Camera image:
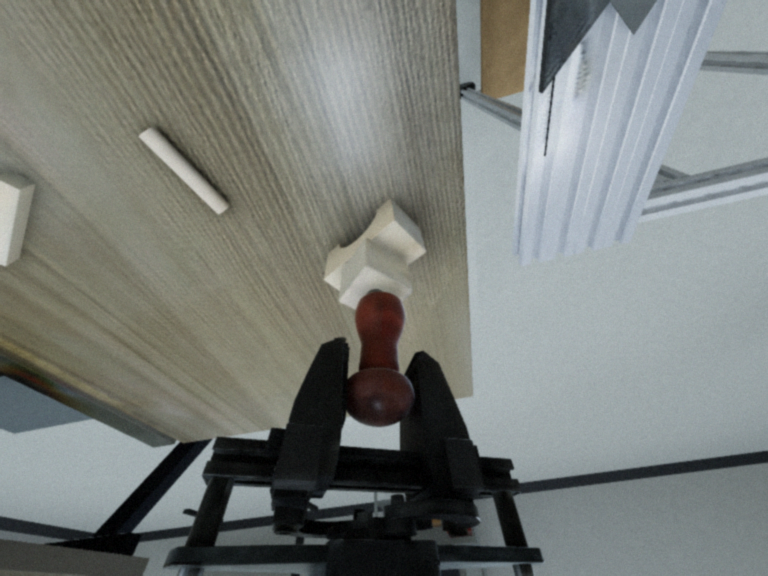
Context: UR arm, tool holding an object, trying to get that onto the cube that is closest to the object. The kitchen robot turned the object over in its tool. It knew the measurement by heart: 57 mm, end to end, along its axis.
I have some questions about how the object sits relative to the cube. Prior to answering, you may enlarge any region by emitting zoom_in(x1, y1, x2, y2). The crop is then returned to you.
zoom_in(300, 260, 540, 500)
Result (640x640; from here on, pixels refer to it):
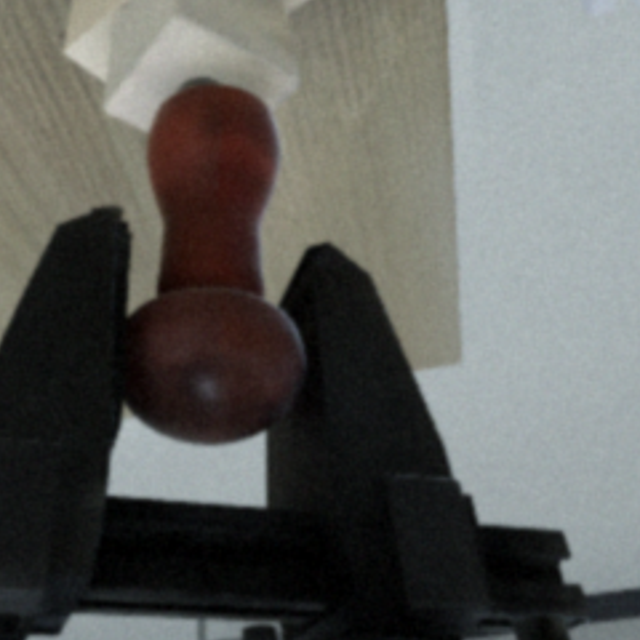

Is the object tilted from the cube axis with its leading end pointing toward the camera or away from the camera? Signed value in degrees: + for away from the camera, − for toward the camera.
-2

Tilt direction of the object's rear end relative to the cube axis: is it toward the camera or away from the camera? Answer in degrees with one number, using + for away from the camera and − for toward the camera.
2
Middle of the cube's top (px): (200, 98)
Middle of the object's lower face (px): (214, 127)
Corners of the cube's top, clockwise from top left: (177, 16), (305, 85), (219, 167), (97, 111)
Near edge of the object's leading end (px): (212, 81)
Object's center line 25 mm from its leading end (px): (211, 236)
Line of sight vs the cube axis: 43 degrees
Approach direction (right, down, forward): [-0.06, -0.65, 0.75]
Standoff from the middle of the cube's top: 8 mm
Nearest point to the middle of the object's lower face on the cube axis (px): (202, 128)
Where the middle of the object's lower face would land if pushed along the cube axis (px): (212, 97)
